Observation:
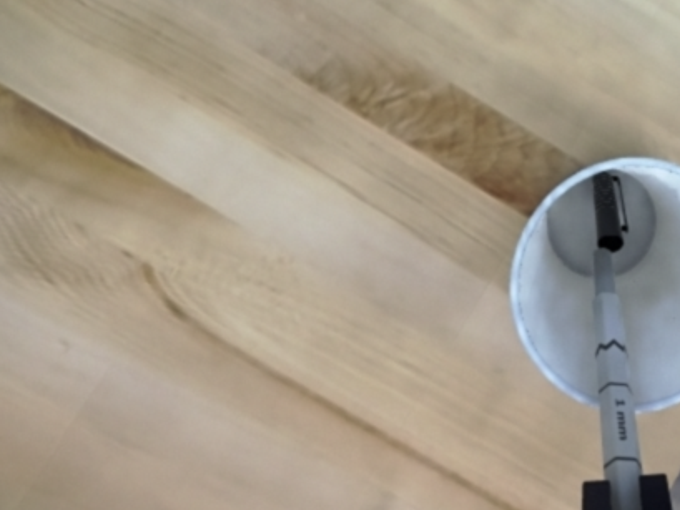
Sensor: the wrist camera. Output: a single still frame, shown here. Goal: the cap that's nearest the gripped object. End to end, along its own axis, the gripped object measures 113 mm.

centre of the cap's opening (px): [610, 243]
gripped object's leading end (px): [601, 255]
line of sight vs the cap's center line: 47°
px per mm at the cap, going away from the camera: 1.5
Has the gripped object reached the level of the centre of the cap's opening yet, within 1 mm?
no
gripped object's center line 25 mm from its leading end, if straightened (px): [606, 304]
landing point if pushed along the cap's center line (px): [601, 246]
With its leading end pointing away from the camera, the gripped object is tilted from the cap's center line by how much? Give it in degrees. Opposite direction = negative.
7
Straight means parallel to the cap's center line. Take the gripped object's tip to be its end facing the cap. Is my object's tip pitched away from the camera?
Yes.
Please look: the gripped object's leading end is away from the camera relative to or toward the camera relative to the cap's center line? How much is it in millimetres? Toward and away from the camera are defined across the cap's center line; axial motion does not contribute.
away, 1 mm
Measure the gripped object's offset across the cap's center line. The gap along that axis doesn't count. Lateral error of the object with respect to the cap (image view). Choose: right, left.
Left
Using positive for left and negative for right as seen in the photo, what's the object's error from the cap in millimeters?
+4 mm
